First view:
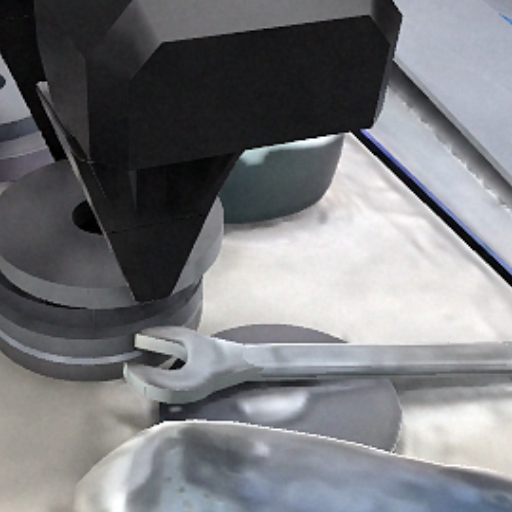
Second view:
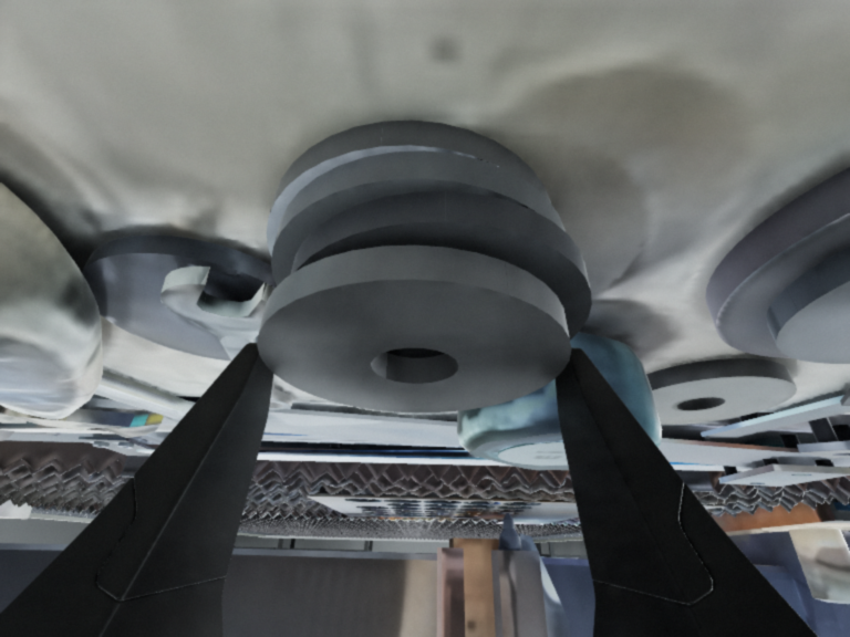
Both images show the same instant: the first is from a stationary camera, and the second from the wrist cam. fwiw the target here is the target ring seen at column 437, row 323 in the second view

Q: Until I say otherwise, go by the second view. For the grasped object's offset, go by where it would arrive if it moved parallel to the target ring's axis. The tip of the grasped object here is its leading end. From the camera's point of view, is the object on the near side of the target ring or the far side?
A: The far side.

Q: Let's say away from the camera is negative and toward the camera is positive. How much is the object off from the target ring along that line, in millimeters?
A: -3.2 mm

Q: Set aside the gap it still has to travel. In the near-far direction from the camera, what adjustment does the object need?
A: Move it nearer the camera.

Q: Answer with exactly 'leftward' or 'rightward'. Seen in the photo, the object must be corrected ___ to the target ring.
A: rightward

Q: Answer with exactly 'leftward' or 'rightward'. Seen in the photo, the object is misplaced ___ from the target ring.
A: leftward

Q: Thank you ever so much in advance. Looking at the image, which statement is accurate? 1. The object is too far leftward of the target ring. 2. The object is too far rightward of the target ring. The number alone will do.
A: 1
